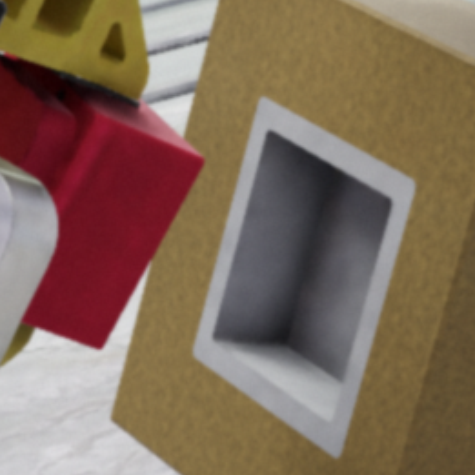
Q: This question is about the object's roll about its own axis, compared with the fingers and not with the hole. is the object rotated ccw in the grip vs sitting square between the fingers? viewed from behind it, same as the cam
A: no
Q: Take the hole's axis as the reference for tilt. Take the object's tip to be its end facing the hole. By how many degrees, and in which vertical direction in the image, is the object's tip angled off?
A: 13° down
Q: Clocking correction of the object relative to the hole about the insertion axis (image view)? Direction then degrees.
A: CCW 6 deg
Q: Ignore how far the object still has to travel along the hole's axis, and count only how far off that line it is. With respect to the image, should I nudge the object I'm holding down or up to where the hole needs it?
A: down
